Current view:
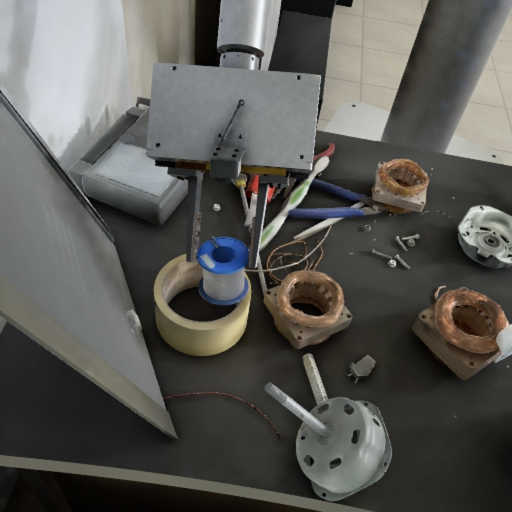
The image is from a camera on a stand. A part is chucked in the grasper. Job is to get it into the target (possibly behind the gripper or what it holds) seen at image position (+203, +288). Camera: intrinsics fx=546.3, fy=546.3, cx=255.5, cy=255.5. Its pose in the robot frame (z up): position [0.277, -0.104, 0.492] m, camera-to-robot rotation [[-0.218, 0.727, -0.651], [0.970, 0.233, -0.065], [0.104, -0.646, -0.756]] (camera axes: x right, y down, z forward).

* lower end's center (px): [223, 286]
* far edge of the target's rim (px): [205, 258]
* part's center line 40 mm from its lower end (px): [223, 257]
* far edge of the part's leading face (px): [224, 269]
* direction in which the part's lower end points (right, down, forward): [-0.03, 0.73, 0.68]
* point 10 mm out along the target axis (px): [203, 282]
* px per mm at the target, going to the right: 1.0
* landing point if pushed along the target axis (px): [223, 291]
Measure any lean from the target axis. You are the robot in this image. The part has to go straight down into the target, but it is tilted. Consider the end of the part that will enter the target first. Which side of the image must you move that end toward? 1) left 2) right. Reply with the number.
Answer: 1
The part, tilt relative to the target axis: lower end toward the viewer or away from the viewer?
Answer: toward
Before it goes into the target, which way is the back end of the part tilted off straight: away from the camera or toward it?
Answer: The back end is tilted 6.5° away from the camera.
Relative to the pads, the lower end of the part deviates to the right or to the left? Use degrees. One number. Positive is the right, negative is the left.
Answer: -0.1
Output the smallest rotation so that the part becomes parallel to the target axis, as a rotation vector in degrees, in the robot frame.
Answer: [-5, 6, 0]
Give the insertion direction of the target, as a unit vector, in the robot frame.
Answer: [0.00, 0.00, -1.00]
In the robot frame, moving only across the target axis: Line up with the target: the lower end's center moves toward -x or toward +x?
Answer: +x
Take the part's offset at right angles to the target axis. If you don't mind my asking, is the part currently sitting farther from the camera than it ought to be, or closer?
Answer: closer
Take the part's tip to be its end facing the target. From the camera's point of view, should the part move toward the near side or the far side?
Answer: Toward the far side.
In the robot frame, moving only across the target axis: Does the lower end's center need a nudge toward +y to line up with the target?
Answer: no
